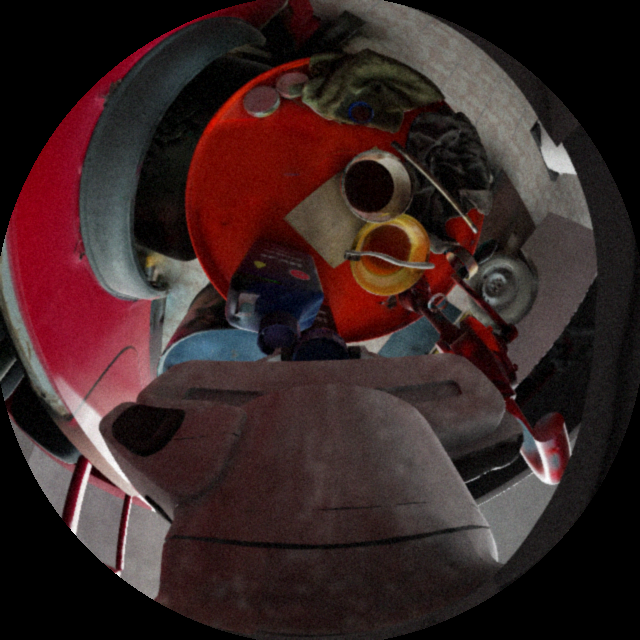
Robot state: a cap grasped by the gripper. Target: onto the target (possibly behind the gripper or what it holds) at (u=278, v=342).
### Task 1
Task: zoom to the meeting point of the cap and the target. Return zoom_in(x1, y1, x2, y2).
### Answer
zoom_in(210, 250, 410, 450)
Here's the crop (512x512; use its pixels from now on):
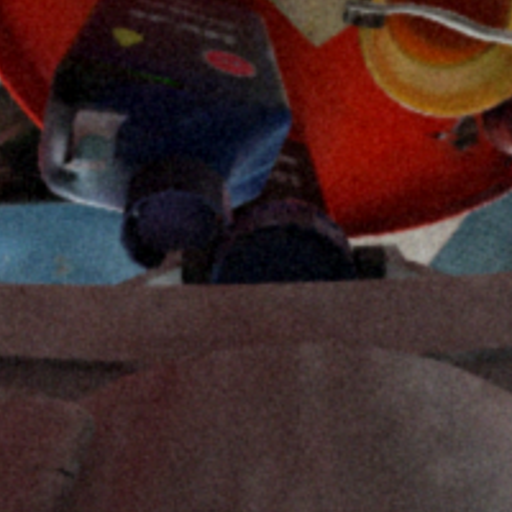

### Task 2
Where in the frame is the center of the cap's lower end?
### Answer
(283, 270)

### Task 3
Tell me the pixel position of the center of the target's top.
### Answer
(176, 237)

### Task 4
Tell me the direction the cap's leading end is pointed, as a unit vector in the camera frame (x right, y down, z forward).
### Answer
[-0.01, -0.16, 0.99]

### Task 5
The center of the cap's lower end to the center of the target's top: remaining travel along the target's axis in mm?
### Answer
21.8 mm

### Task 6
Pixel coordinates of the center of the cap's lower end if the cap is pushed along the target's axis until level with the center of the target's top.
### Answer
(276, 230)

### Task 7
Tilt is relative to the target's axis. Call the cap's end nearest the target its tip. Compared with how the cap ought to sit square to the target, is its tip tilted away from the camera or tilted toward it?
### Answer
Away from the camera

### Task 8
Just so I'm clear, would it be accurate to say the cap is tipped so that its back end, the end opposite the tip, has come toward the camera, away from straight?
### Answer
Yes

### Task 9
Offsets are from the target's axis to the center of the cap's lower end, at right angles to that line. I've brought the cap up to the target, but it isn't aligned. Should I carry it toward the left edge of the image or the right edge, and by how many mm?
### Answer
The left edge, 37.4 mm
